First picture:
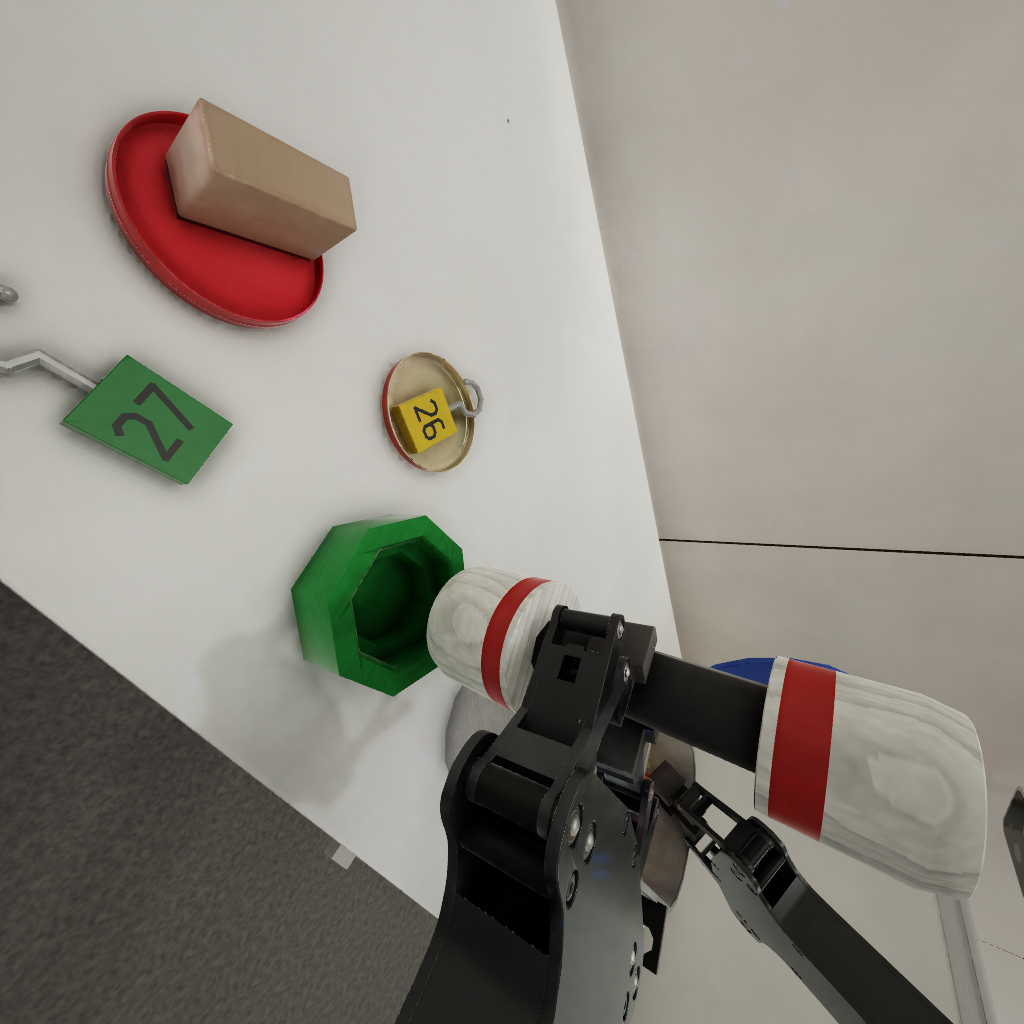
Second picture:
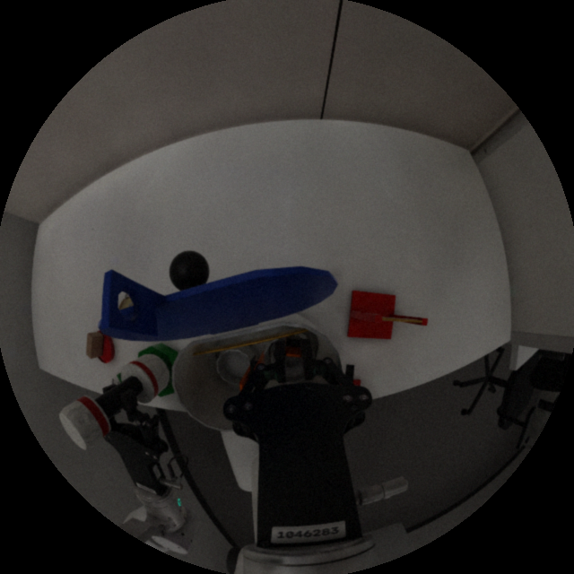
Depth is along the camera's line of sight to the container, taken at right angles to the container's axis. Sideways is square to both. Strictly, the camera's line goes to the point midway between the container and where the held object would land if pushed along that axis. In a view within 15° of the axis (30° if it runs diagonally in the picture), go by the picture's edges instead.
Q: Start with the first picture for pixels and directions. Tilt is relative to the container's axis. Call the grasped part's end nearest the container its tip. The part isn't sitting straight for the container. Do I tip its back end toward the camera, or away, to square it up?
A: Away

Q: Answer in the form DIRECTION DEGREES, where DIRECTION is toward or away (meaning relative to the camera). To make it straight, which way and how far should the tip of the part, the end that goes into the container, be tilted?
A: toward 2

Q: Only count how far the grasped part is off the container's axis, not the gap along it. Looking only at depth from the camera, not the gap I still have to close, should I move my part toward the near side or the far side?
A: Toward the near side.

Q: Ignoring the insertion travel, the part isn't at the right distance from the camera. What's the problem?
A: It's too far from the camera.

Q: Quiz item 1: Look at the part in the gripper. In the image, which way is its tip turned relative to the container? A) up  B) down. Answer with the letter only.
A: A

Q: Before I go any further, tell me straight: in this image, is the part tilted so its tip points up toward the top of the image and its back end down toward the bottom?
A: Yes

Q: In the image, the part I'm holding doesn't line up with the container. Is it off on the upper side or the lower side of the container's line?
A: lower
